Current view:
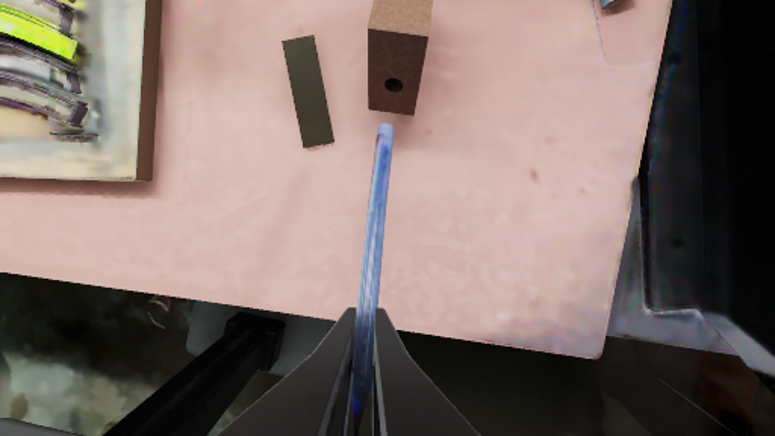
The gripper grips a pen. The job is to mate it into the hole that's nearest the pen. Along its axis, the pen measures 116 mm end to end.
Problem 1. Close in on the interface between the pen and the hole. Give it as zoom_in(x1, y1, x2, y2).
zoom_in(320, 30, 480, 190)
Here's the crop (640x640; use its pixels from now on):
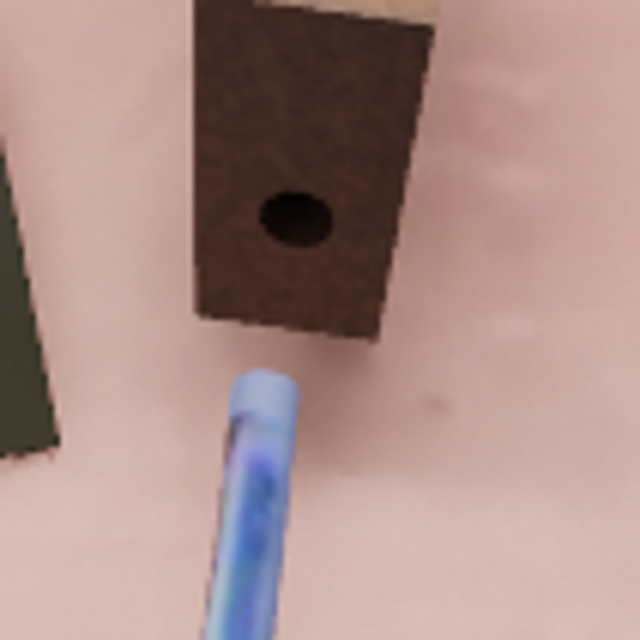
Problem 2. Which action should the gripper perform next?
Swing the pen's back end 3.2 degrees left and 3.8 degrees to the near side, pivoting on its leading end. Shift the pen 3.1 mm to the near side. Then push it straight in.
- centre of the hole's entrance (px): [297, 219]
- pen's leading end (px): [265, 391]
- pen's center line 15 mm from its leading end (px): [253, 511]
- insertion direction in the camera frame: [0.13, -0.91, 0.40]
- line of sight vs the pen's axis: 55.0 degrees
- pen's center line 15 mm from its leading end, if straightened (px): [246, 505]
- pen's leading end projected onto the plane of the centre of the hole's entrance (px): [290, 239]
